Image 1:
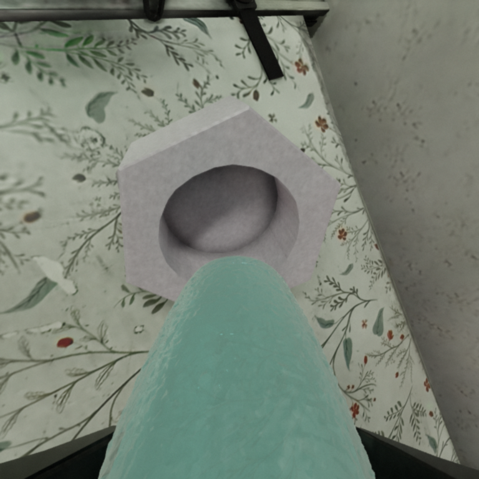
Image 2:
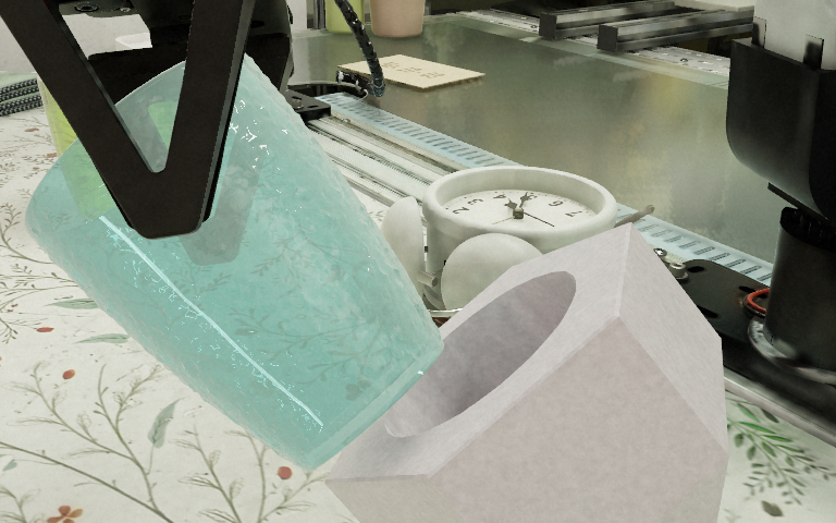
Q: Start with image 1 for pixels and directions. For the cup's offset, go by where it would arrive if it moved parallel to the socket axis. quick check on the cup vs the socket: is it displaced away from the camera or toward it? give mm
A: away from the camera, 31.9 mm
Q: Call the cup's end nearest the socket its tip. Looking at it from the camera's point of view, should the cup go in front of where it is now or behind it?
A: front
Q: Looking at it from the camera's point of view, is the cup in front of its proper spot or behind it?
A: behind
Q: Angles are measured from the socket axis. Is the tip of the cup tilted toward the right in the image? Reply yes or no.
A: yes
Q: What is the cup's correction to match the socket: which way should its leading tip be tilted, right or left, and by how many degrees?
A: Left, 10 degrees
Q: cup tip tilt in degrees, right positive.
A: 10
